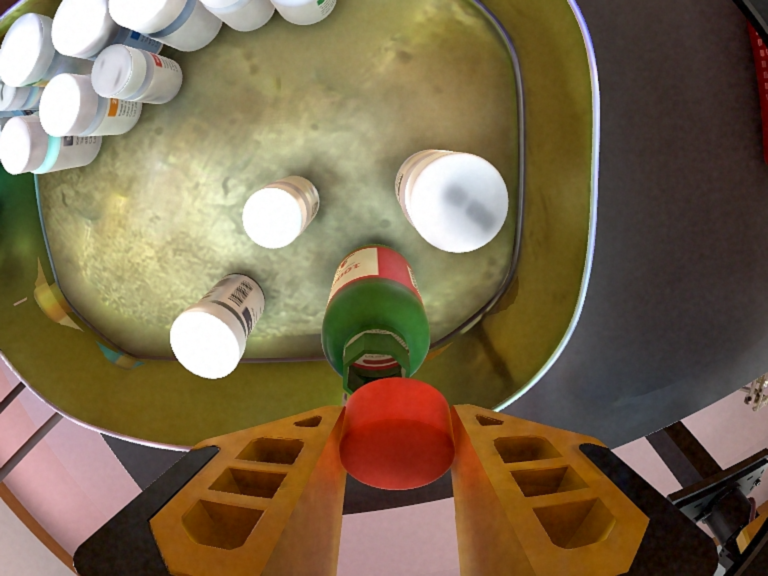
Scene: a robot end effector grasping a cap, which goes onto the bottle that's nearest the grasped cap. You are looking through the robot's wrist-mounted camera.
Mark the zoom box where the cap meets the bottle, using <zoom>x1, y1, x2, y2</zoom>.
<zoom>300, 310, 510, 520</zoom>
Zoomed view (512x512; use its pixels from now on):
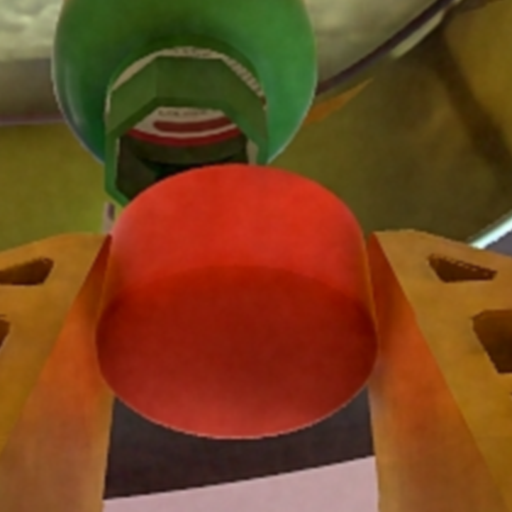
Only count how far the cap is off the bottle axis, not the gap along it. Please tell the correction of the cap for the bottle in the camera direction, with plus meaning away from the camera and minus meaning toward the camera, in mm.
+2.9 mm
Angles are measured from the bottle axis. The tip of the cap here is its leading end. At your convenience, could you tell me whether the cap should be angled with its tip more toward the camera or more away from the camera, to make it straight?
Away
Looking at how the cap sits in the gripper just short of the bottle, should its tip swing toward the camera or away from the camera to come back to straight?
Its tip should swing 5° away from the camera.
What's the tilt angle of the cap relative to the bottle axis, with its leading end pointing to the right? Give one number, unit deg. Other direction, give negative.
4
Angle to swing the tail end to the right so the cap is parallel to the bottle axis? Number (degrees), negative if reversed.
4
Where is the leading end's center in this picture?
(236, 259)
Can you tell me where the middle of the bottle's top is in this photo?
(184, 168)
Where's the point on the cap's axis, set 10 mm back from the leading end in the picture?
(236, 329)
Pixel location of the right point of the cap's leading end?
(365, 254)
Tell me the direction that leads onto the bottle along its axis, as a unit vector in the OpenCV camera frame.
[-0.03, -0.36, 0.93]
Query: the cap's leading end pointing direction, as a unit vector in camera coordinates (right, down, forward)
[0.03, -0.44, 0.90]
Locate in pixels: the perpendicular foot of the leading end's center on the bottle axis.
(187, 281)
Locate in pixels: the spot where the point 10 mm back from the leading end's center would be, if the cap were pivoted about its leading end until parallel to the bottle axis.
(242, 323)
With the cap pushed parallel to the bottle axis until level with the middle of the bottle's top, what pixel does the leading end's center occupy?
(226, 147)
